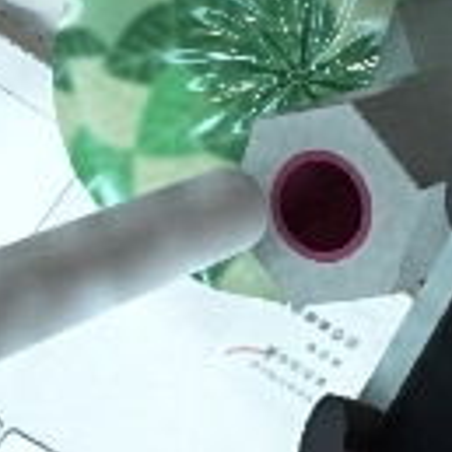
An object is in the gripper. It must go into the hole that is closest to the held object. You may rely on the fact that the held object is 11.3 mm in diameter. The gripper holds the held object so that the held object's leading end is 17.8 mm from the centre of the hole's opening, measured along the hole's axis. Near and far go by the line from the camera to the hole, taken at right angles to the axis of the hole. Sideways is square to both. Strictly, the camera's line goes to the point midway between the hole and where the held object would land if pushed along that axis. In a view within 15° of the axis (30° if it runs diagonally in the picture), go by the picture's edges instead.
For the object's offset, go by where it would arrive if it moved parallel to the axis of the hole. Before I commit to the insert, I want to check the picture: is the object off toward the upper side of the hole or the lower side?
It's off toward the upper side in the picture.

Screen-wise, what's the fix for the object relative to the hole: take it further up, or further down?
Take it further down on the screen.

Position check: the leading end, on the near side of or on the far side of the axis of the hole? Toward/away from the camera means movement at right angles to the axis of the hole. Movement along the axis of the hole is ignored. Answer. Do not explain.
Far side

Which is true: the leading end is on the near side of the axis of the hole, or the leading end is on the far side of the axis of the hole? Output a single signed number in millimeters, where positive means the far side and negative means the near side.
2.9
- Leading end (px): (229, 209)
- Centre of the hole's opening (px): (320, 206)
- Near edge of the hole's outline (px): (359, 191)
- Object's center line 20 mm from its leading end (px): (146, 242)
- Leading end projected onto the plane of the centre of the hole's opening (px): (293, 185)
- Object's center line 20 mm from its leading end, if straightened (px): (147, 238)
